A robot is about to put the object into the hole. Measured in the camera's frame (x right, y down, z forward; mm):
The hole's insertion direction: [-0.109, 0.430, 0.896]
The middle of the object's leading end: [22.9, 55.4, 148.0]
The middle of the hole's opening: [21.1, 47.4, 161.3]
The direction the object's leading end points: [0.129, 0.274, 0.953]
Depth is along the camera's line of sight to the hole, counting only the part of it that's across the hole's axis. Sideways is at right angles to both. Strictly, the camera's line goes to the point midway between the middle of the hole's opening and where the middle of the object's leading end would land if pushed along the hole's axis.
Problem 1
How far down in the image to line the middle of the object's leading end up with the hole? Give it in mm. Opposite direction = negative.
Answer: -11.9
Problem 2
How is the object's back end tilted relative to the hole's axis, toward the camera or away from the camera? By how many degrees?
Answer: 17 degrees toward
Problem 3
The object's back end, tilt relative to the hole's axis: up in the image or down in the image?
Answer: down
